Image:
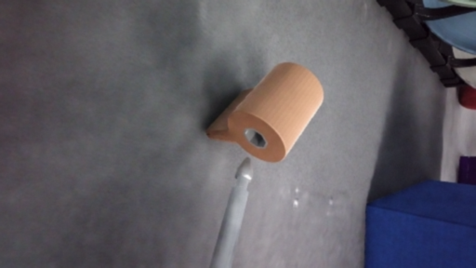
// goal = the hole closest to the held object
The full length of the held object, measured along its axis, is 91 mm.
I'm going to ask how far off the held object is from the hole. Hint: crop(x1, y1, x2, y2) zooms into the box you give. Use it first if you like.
crop(190, 120, 300, 230)
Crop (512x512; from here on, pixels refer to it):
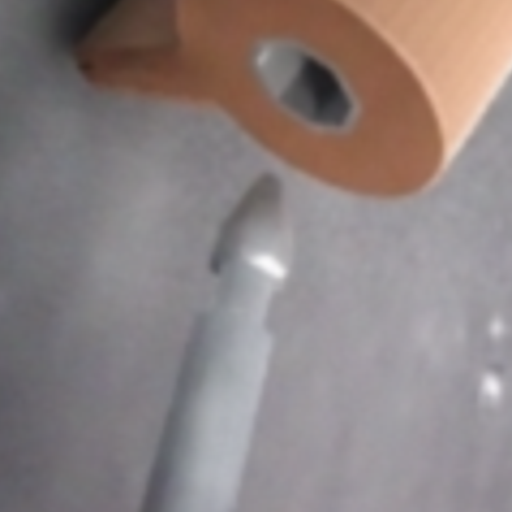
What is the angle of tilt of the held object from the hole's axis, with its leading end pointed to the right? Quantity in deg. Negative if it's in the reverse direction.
-18
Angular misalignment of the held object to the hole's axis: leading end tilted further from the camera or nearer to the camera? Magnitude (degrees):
further, 15 degrees
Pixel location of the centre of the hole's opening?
(303, 86)
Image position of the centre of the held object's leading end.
(270, 180)
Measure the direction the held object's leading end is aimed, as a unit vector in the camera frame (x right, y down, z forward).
[0.22, -0.70, 0.68]
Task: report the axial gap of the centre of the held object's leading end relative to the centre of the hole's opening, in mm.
10.0 mm
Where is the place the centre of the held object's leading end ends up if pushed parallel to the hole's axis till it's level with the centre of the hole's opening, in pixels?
(325, 109)
